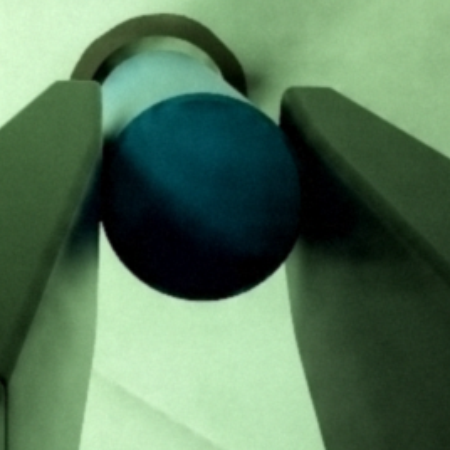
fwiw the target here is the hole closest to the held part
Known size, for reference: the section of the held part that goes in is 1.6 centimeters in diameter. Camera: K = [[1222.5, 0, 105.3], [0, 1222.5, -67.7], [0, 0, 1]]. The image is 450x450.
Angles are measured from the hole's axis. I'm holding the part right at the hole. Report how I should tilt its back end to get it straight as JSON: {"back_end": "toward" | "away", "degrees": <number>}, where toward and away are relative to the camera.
{"back_end": "away", "degrees": 13}
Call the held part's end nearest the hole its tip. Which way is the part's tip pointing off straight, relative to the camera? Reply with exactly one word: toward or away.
away
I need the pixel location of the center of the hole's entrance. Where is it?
(157, 104)
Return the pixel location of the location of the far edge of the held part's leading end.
(180, 184)
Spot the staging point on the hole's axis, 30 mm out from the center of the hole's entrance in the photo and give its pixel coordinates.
(184, 206)
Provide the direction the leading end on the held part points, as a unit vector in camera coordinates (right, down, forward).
[-0.02, 0.03, 1.00]
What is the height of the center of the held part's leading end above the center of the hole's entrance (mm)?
4 mm
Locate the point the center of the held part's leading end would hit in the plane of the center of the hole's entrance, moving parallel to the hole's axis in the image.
(159, 106)
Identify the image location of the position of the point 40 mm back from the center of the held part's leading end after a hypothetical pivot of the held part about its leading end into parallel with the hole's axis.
(205, 276)
